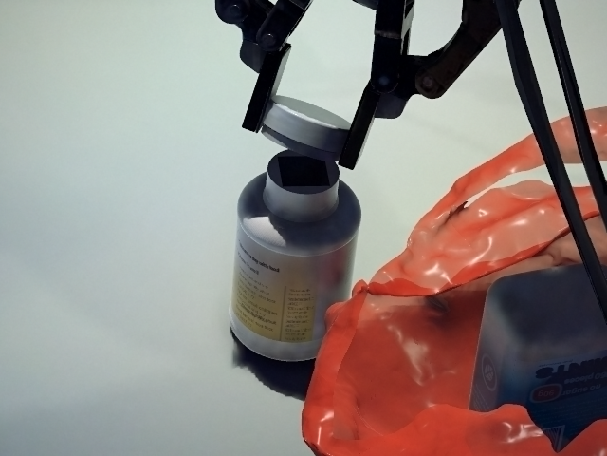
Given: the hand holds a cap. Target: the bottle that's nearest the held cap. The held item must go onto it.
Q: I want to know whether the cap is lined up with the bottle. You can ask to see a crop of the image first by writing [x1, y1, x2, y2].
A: [230, 70, 370, 210]
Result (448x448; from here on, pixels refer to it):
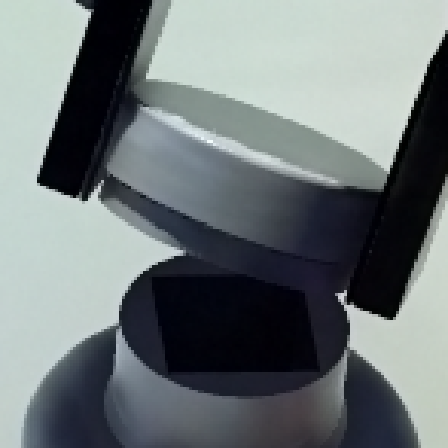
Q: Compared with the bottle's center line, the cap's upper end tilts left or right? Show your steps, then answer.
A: Lower end at [222, 240]
10 mm back along its center line: [248, 172]
If it were straight, that would be at [228, 183]
The difference has a component of 18.8 px right
At about 7.41 px/mm, that's 18.8 / 7.41 = 2.5 mm
Its upper end leans asin(2.5 / 10) = 14° that way, so its lower end points left
So: right
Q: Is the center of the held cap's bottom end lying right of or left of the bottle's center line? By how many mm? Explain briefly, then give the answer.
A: Lower end at [222, 240], bottle at [234, 322]
Gap along the axis ≈ 14.8 mm
Pushed straight on, it lands at [214, 324]
Its miss has a component of 20.1 px left
Scale that way ≈ 7.31 px/mm
Offset = 20.1 / 7.31 = 2.7 mm
So: left, 2.7 mm
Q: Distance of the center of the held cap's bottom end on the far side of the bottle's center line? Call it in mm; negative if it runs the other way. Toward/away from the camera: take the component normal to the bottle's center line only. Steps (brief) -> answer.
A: Lower end at [222, 240], bottle at [234, 322]
Gap along the axis ≈ 14.8 mm
Pushed straight on, it lands at [214, 324]
Its miss has a component of 4.0 px toward the camera
Scale that way ≈ 4.65 px/mm
Offset = 4.0 / 4.65 = 0.9 mm
So: -0.9
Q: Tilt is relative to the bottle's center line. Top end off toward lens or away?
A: away
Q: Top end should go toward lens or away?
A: toward
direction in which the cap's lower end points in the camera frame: [-0.35, 0.91, 0.22]
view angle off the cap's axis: 79°
